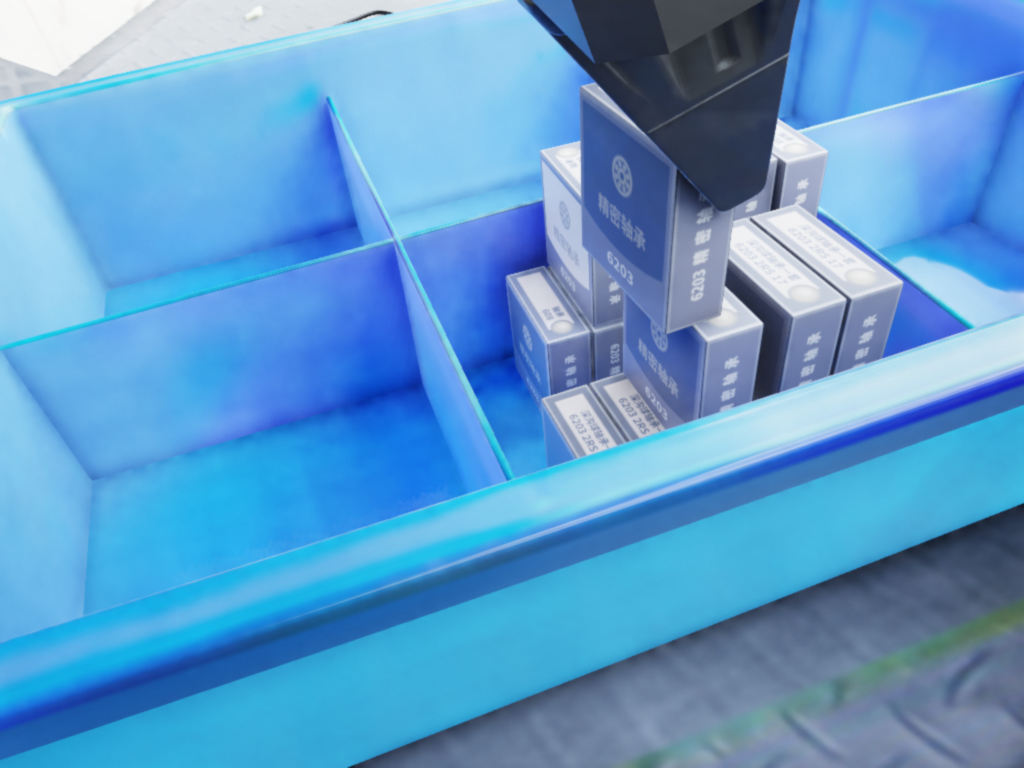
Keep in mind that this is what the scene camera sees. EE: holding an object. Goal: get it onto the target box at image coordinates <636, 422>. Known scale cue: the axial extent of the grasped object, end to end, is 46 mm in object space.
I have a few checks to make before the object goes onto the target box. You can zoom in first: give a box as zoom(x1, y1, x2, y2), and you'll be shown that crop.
zoom(380, 20, 940, 580)
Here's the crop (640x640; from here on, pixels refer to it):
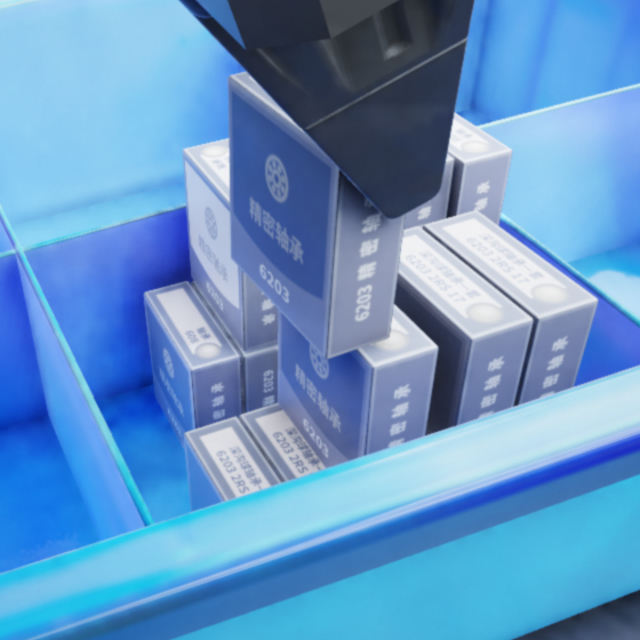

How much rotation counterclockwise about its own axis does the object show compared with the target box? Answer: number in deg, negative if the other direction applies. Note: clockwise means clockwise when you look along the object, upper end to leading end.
3

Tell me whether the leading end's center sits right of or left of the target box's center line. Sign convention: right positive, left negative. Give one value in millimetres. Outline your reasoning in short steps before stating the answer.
Leading end at (304, 296), target box at (293, 460)
Gap along the axis ≈ 45.9 mm
Pushed straight on, it lands at (301, 441)
Its miss has a component of 7.1 px right
Scale that way ≈ 3.89 px/mm
Offset = 7.1 / 3.89 = 1.8 mm
=> 1.8

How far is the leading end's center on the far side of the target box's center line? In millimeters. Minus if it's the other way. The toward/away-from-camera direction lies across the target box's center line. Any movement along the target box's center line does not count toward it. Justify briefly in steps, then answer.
Leading end at (304, 296), target box at (293, 460)
Gap along the axis ≈ 45.9 mm
Pushed straight on, it lands at (301, 441)
Its miss has a component of 19.5 px away from the camera
Scale that way ≈ 2.67 px/mm
Offset = 19.5 / 2.67 = 7.3 mm
=> 7.3

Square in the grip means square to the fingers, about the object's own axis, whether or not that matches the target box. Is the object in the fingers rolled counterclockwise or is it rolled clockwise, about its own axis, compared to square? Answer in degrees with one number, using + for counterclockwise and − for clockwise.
7

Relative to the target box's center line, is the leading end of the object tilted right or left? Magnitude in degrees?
Left, 1 degree
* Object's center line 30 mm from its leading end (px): (310, 176)
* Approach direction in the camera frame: [0.09, 0.74, 0.66]
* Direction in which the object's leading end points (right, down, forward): [0.07, 0.74, 0.67]
